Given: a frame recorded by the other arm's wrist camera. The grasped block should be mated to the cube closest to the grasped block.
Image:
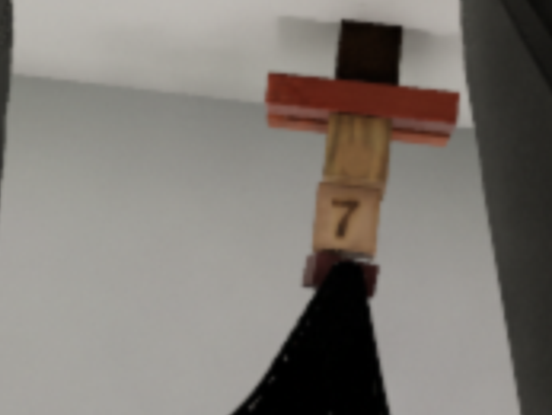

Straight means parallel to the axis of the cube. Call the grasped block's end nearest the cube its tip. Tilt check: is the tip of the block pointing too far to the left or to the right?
right
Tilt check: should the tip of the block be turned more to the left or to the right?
left
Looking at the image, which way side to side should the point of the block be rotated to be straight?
Left
